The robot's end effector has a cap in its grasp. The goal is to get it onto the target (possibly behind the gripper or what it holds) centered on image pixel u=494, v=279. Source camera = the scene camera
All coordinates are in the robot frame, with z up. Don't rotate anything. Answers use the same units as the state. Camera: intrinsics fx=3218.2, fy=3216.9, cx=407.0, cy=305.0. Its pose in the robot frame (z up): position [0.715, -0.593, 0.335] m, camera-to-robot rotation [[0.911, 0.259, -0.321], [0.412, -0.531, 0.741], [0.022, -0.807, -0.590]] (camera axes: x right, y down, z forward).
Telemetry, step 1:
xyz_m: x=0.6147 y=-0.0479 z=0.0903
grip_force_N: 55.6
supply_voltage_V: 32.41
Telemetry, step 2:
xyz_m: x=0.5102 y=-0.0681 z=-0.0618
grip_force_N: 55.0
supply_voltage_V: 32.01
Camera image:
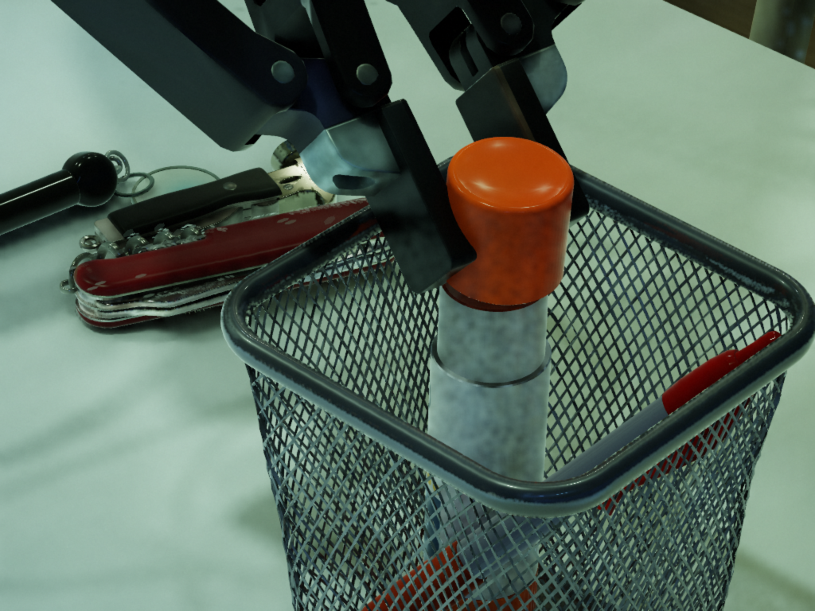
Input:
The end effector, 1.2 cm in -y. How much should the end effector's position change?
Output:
x=0.0000 y=-0.0120 z=0.0000
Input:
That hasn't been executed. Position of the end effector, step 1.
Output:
x=0.6147 y=-0.0479 z=0.0903
